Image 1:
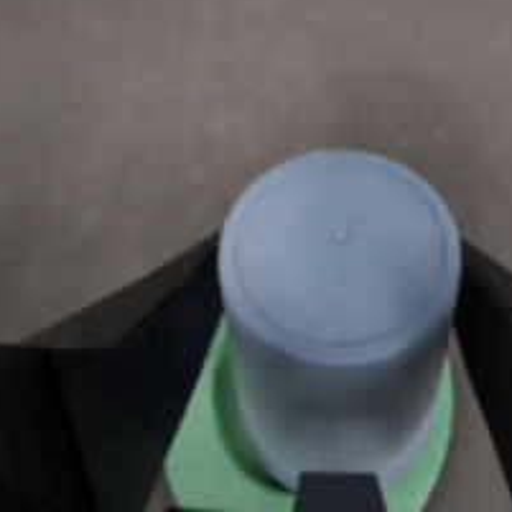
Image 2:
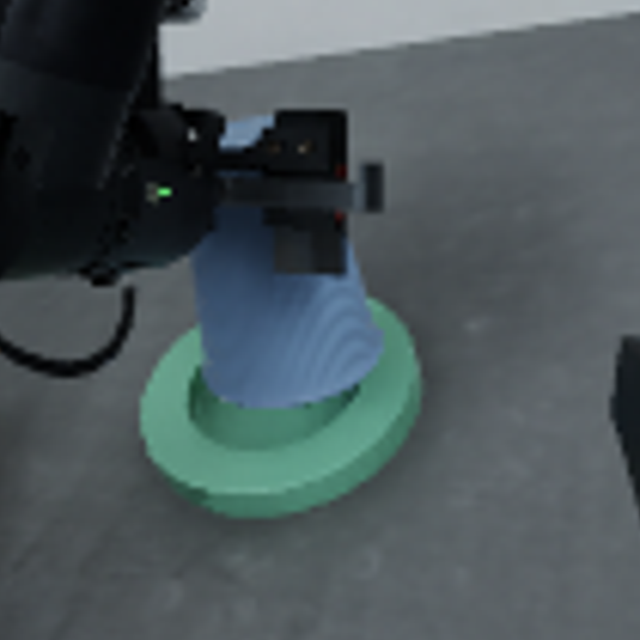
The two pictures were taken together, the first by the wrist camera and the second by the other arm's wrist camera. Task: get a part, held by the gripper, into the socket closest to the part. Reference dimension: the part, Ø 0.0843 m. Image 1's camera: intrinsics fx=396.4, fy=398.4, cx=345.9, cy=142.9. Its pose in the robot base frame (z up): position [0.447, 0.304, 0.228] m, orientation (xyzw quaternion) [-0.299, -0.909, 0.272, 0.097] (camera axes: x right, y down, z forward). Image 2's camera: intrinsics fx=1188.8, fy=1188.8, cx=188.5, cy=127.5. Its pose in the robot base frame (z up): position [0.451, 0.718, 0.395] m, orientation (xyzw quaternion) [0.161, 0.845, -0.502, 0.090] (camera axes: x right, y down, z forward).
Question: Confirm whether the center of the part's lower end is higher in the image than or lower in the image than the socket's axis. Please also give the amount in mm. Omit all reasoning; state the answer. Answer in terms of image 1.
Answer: higher, 0.5 mm

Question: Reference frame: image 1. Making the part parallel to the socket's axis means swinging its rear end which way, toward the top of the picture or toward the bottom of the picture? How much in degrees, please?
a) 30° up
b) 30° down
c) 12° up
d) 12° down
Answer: d

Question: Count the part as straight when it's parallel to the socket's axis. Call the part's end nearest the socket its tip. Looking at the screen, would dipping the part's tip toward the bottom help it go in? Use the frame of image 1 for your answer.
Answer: No

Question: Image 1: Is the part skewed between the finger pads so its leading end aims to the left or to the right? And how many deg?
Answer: right, 1°

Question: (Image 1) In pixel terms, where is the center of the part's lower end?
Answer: (338, 370)

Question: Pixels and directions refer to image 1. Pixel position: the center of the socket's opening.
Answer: (307, 374)

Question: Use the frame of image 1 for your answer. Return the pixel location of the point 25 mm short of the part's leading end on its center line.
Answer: (338, 350)

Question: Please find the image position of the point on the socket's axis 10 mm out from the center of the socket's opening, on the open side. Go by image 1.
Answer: (306, 372)

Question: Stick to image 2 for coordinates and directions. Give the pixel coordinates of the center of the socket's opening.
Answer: (273, 379)

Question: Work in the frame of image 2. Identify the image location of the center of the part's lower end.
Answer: (292, 356)

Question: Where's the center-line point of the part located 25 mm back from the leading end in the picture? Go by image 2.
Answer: (281, 308)

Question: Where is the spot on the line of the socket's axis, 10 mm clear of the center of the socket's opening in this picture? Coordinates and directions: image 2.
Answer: (267, 364)

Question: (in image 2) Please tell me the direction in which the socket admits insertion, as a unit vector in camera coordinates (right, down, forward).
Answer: [0.31, 0.82, 0.48]

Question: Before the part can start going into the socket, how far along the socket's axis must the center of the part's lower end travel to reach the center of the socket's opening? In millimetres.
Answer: Unclear at this size: probably 13 to 36 mm. A closer look would help.

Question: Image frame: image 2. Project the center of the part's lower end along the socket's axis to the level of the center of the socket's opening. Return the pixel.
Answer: (301, 381)

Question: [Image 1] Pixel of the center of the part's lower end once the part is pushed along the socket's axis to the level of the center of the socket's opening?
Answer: (338, 373)

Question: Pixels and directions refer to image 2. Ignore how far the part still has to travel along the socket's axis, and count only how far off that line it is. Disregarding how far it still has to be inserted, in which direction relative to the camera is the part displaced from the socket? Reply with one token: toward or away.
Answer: toward

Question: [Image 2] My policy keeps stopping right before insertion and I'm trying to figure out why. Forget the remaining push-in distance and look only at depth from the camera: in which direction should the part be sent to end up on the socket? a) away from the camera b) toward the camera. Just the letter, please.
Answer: a

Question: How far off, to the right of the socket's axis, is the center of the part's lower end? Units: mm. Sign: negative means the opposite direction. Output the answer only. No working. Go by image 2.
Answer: 11.9

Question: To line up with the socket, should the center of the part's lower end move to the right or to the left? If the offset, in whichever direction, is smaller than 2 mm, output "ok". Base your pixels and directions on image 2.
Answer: left
